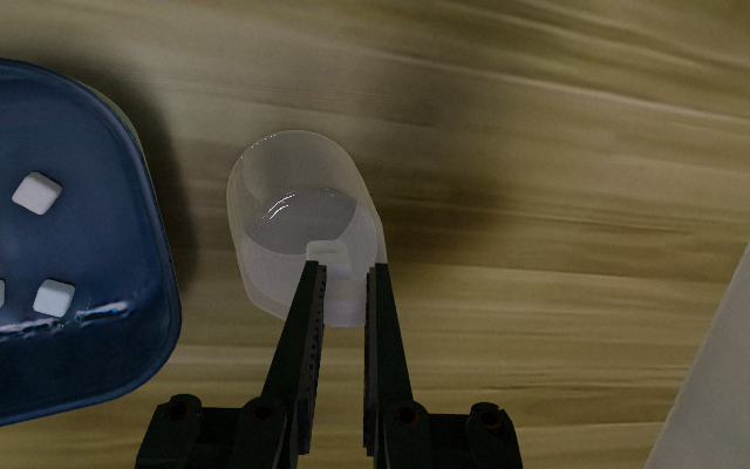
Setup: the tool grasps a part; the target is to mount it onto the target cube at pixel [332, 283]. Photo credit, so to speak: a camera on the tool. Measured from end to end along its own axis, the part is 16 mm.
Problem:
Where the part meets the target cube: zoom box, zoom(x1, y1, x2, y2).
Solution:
zoom(300, 220, 420, 340)
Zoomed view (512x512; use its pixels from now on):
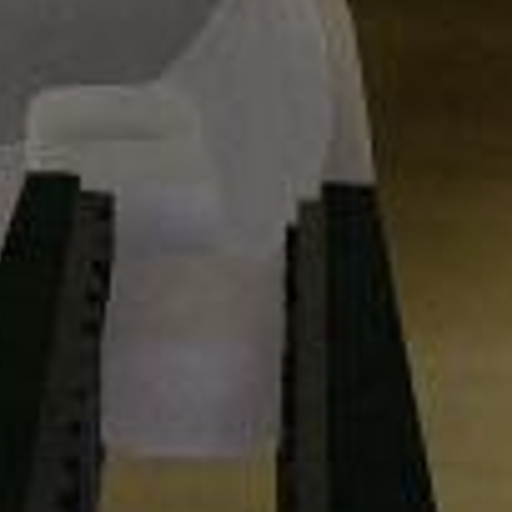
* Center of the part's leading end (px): (197, 306)
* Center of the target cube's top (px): (137, 272)
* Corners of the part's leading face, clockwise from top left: (111, 243), (286, 250), (281, 367), (110, 361)
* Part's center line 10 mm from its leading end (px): (193, 365)
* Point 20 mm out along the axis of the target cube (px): (175, 383)
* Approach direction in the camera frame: [-0.23, -0.37, 0.90]
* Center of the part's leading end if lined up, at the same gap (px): (143, 289)
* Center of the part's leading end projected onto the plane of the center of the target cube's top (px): (191, 289)
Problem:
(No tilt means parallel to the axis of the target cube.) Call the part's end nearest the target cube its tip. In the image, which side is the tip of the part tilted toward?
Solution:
Right
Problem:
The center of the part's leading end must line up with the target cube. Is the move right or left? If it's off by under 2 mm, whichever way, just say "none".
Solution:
Left
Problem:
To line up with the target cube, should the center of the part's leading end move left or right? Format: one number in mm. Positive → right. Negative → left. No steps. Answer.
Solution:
-4.1
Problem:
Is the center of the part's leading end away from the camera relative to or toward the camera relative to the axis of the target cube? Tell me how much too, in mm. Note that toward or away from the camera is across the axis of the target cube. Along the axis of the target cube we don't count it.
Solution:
3.6 mm away
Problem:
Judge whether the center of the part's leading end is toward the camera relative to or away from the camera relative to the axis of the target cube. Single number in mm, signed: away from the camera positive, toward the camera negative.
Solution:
3.6
